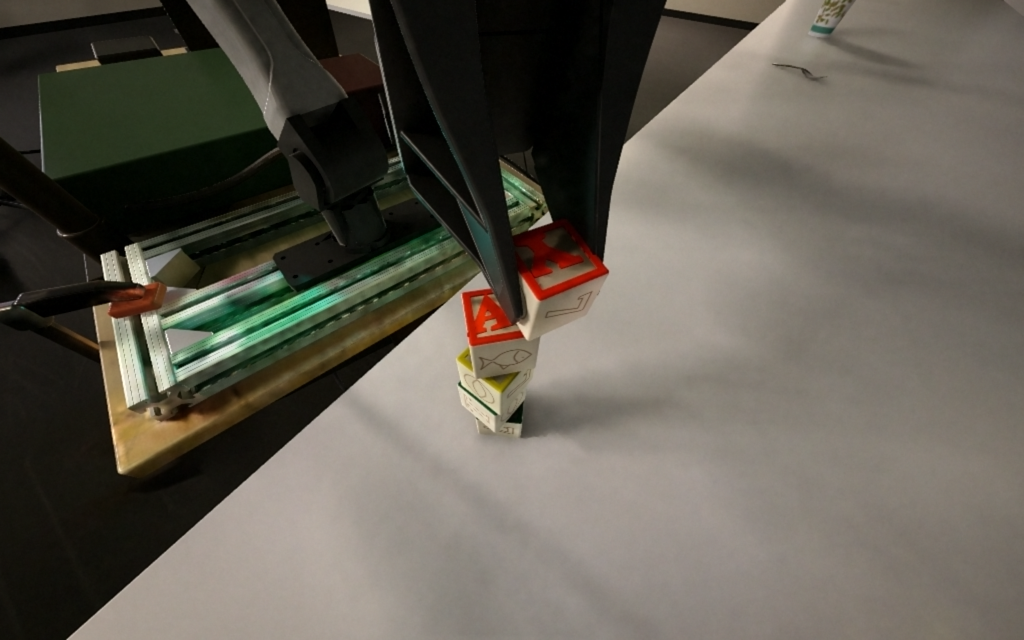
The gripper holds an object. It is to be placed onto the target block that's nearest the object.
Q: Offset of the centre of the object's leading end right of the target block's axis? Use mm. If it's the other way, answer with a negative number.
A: 18

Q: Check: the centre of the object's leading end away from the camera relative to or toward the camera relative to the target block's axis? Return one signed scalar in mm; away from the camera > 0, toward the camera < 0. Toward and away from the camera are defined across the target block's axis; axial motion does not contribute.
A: 6

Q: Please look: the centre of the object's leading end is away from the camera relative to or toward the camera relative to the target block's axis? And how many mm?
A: 6 mm away

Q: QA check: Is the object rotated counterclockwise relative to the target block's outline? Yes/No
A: Yes

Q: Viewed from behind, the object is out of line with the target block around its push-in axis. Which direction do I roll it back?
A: Clockwise

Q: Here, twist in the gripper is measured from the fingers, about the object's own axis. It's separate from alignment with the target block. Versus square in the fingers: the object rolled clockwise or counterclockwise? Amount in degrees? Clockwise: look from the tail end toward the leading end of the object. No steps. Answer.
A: 7° counterclockwise

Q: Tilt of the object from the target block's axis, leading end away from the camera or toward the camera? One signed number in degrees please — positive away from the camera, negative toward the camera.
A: 6

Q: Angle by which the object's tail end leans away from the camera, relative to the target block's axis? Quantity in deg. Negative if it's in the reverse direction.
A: -6
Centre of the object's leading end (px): [540, 301]
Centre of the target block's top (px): [499, 311]
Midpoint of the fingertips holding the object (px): [558, 308]
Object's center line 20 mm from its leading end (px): [548, 272]
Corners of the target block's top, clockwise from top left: [460, 290], [525, 282], [542, 334], [468, 346]
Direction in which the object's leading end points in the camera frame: [-0.08, 0.51, 0.86]
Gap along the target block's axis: 2 mm
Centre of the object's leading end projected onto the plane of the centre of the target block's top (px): [539, 304]
